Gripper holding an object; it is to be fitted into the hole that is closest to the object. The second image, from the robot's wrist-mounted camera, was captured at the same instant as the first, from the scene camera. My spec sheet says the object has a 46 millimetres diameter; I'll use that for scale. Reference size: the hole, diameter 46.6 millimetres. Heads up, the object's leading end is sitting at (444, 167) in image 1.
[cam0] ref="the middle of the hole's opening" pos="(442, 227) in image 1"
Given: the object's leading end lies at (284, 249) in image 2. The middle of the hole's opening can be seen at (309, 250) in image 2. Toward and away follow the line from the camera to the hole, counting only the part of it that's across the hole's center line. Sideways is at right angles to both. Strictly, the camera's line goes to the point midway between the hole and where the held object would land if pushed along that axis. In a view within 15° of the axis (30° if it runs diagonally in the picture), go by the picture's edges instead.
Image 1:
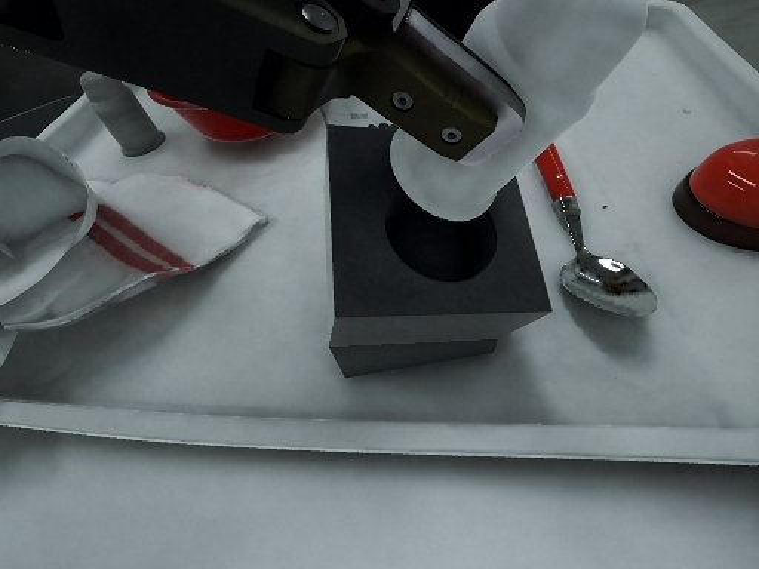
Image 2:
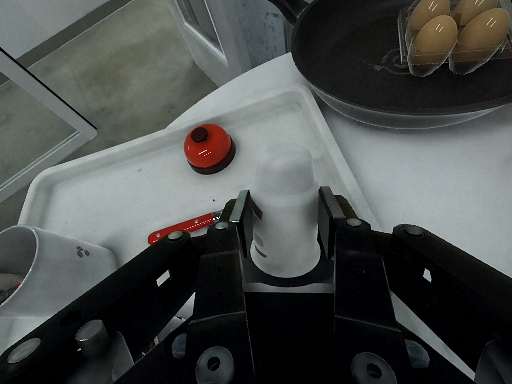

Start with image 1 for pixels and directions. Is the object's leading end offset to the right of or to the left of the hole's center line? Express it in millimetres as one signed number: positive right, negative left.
-10.7

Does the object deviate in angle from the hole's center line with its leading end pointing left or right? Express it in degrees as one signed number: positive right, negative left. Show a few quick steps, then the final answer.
Leading end at (444, 167)
50 mm back along its center line: (541, 55)
If it were straight, that would be at (509, 39)
The difference has a component of 35.5 px right
At about 3.8 px/mm, that's 35.5 / 3.8 = 9.3 mm
Its rear end leans asin(9.3 / 50) = 11° that way, so its leading end points left
Answer: -11

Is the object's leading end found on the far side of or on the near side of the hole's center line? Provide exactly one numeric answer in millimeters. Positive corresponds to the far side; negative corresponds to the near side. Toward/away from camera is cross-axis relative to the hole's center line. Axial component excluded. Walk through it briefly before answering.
Image 1: leading end at (444, 167), hole at (442, 227)
Image 2: leading end at (284, 249), hole at (309, 250)
Let g be the gap along the axis, d the offset away from image 1's camera, and s the offset to the right in image 1
s ≈ -10.7 mm
In image 1 it looks 19.9 mm out along the axis: 0.6 g + 0.8 d + 0.05 s = 19.9
In image 2 it looks -15.7 mm across the axis (right is positive): -1.0 d - 0.04 s = -15.7
Solving: g = 12.6 mm, d = 16.1 mm
Answer: 16.1
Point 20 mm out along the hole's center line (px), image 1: (461, 198)
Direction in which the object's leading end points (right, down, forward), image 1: [-0.35, 0.31, 0.88]
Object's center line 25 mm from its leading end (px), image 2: (284, 219)
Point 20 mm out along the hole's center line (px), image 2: (311, 233)
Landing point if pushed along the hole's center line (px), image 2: (284, 259)
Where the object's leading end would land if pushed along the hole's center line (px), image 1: (434, 187)

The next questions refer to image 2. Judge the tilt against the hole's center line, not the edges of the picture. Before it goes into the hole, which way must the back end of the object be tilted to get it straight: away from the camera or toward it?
The back end must be tilted 11° toward the camera.

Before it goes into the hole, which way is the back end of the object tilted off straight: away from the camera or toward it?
The back end is tilted 11° away from the camera.
